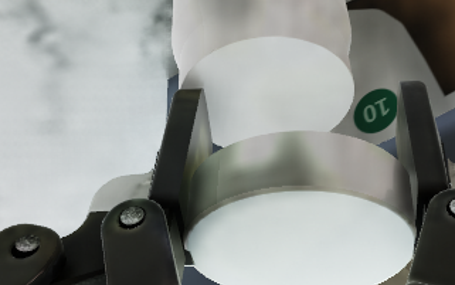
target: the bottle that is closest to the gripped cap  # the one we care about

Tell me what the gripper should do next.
Swing the gripped cap's rear end 5 degrees right and 2 degrees to the near side, pivoting on its leading end. Move the gripped cap 5.5 mm left and 2.0 mm to the near side. Then slide it straight on.
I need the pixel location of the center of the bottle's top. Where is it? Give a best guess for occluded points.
(268, 99)
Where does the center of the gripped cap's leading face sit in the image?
(301, 196)
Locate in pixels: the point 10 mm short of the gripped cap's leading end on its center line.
(301, 236)
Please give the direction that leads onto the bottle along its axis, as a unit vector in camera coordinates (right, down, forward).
[-0.12, -0.70, 0.70]
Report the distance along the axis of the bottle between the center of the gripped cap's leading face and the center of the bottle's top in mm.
27.7 mm
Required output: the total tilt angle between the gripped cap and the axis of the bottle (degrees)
6 degrees
